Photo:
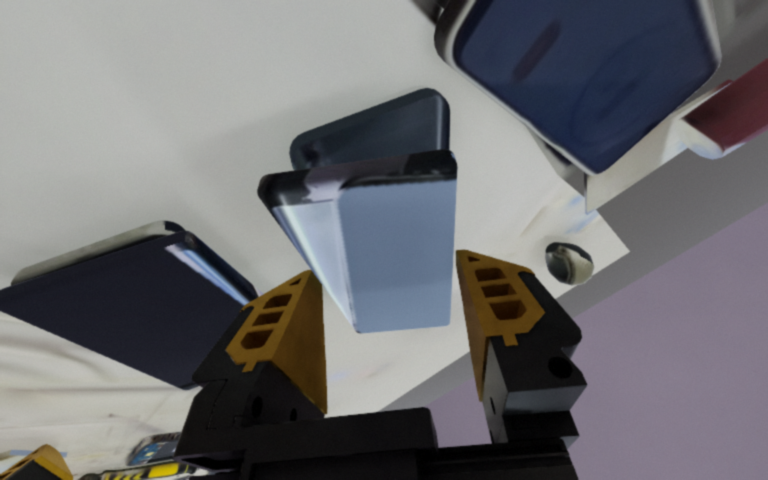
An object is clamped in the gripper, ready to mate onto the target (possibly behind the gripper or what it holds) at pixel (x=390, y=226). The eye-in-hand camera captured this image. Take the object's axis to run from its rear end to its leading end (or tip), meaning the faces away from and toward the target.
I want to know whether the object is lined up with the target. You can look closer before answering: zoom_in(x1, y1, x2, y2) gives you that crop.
zoom_in(120, 0, 540, 420)
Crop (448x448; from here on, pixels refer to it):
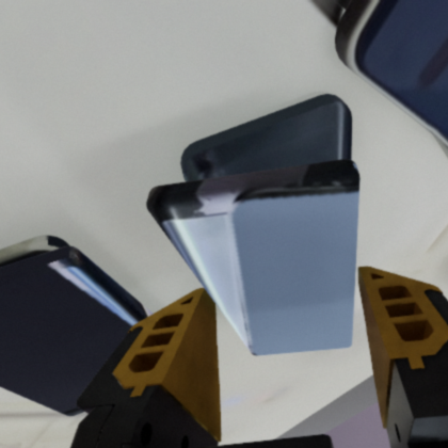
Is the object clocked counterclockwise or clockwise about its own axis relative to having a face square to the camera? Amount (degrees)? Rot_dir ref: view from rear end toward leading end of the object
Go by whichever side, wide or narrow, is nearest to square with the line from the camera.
Counterclockwise, 7°
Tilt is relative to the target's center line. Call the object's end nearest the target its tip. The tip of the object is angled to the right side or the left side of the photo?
It is angled to the right side.
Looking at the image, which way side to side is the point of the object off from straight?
Right
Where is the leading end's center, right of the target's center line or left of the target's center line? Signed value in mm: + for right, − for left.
-12.3
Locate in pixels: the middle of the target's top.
(288, 241)
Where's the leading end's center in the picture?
(279, 282)
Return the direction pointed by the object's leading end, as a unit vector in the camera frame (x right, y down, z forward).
[-0.05, -0.78, 0.62]
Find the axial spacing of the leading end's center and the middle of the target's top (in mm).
22.8 mm
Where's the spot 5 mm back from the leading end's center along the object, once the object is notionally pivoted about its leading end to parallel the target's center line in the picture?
(282, 291)
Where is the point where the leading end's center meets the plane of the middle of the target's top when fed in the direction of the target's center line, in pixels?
(266, 248)
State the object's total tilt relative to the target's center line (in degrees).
15°
